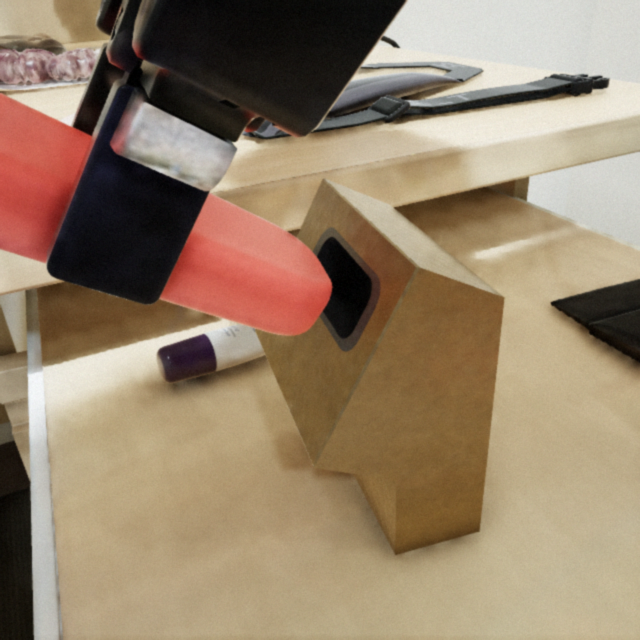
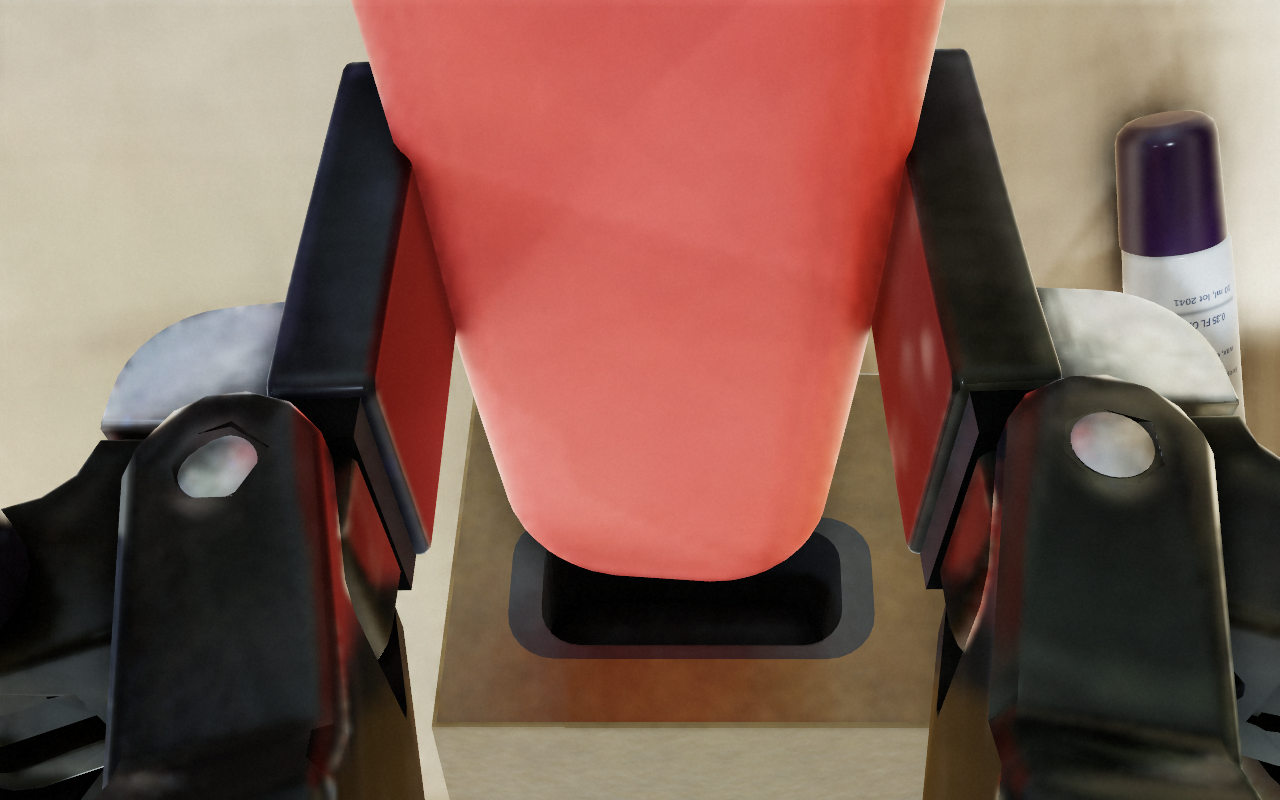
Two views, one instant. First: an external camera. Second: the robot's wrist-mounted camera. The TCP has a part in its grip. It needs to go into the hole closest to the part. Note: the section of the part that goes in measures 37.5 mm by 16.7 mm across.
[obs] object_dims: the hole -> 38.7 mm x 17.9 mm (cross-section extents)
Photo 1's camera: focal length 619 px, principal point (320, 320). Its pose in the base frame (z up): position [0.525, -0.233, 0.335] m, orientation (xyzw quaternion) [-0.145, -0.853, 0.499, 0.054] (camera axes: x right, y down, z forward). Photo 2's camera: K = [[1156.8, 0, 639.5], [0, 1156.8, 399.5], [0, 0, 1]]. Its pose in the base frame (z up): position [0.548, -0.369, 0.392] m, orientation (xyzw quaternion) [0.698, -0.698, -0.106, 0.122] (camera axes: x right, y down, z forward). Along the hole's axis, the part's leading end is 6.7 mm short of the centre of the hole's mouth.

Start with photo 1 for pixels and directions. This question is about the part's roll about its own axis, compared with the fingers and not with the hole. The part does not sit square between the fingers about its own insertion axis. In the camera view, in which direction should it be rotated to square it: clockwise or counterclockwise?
Counterclockwise

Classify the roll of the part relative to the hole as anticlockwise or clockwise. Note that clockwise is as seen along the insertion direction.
clockwise

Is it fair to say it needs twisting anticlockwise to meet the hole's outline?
Yes

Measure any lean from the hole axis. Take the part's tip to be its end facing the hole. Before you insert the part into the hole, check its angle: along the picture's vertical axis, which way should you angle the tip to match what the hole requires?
Up

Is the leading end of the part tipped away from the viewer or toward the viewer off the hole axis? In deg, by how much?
away, 5°

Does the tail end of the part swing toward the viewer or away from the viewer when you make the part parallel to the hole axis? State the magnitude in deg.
away, 5°

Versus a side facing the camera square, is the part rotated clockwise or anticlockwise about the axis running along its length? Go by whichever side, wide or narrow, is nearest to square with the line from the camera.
clockwise

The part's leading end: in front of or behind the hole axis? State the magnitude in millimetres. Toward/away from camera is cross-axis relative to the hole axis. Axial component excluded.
in front, 2 mm

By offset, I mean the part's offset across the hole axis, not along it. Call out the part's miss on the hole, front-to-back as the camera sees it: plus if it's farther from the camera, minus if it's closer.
-2 mm
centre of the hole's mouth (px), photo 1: (336, 283)
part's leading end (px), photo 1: (314, 291)
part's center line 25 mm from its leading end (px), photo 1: (232, 259)
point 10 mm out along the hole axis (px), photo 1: (304, 273)
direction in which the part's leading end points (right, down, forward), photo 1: [0.80, 0.30, 0.52]
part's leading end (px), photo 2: (669, 533)
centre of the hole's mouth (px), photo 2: (693, 584)
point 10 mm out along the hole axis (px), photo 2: (697, 537)
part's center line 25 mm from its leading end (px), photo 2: (665, 415)
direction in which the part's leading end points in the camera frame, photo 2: [0.04, 0.61, 0.79]
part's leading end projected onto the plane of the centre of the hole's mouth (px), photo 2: (668, 564)
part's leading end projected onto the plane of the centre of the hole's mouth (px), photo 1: (335, 298)

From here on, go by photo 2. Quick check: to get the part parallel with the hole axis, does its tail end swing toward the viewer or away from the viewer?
away

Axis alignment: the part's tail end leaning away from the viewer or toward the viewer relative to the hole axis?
toward
